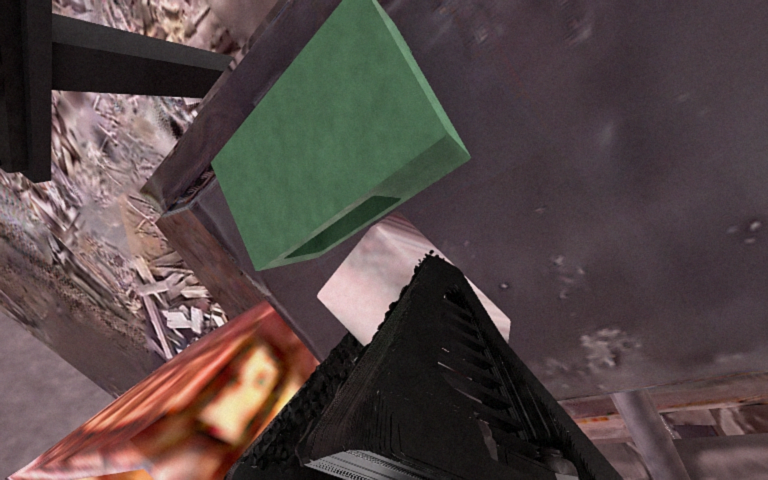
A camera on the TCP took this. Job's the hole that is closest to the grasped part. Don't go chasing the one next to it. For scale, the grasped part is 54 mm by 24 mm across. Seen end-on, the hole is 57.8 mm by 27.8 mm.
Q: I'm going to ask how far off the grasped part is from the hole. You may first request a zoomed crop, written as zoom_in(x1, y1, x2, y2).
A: zoom_in(250, 110, 480, 340)
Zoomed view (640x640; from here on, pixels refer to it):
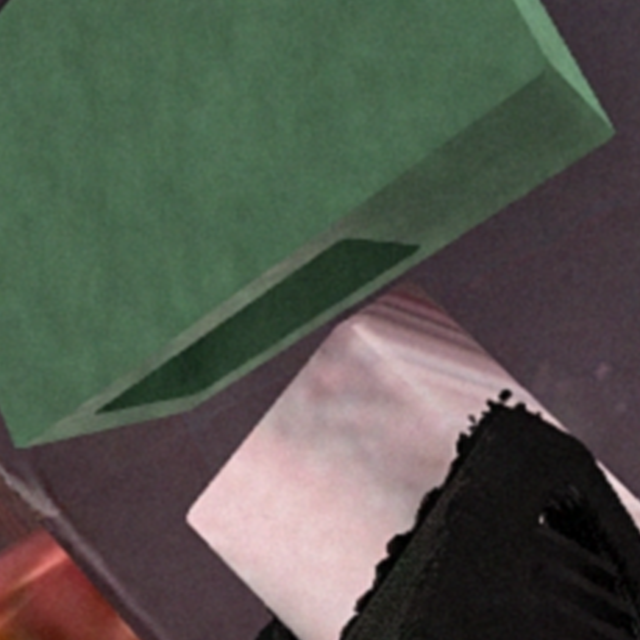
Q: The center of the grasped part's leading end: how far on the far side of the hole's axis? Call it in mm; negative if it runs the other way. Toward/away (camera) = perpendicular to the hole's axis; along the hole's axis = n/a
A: -0.7
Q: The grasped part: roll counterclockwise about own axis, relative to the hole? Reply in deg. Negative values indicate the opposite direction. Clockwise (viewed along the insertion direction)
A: 11
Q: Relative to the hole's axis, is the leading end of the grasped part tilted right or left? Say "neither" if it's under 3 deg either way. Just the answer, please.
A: left
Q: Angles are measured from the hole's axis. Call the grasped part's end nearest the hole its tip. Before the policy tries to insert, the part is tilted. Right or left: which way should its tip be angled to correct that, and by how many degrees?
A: Right, 19 degrees
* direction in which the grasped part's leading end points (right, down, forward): [-0.71, -0.70, 0.08]
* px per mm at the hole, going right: 5.9
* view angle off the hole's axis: 76 deg
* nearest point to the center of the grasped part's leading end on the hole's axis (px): (290,402)
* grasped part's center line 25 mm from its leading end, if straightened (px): (355,540)
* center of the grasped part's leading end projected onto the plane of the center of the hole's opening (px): (255,330)
